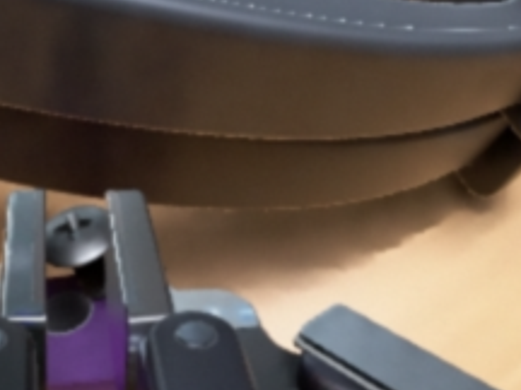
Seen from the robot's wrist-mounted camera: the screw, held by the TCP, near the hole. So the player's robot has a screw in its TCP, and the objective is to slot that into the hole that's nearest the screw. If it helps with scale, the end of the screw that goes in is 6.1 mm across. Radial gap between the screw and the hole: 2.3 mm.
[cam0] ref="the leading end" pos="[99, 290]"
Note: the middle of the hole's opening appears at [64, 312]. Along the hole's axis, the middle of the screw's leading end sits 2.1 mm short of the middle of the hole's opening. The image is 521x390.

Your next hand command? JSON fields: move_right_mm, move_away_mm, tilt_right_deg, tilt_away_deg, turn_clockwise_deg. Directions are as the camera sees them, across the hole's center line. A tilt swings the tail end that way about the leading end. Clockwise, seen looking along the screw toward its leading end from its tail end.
{"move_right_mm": -7.9, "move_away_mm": 0.3, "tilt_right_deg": 1, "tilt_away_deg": 5, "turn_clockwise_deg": 0}
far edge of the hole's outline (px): [58, 295]
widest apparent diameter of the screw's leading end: 32 px
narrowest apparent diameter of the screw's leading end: 23 px
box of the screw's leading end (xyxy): [84, 278, 115, 303]
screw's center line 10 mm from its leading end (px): [85, 257]
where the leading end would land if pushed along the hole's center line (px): [102, 298]
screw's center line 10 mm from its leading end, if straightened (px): [85, 254]
